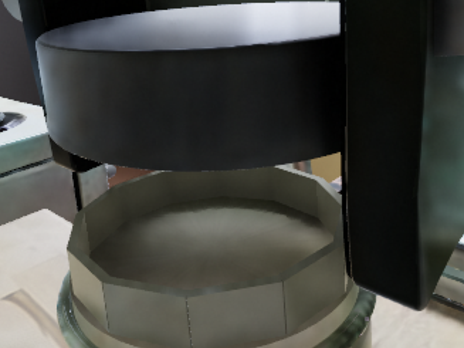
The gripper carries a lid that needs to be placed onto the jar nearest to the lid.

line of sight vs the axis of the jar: 64 degrees
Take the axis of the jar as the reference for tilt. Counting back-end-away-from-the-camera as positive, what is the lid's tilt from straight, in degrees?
-3 degrees
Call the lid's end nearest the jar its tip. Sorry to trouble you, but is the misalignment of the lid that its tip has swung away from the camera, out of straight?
Yes
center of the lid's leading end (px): (221, 102)
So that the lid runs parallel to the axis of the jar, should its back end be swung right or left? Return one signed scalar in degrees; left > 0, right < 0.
1
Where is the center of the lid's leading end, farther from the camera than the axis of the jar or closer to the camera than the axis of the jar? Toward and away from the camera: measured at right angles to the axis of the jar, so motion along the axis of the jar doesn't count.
closer
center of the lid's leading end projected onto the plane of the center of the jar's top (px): (230, 210)
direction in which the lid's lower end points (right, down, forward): [0.07, 0.97, 0.24]
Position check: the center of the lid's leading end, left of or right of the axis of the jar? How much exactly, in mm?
right, 3.6 mm
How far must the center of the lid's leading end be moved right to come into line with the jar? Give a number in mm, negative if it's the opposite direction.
-3.6
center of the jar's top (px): (207, 209)
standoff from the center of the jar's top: 17.4 mm
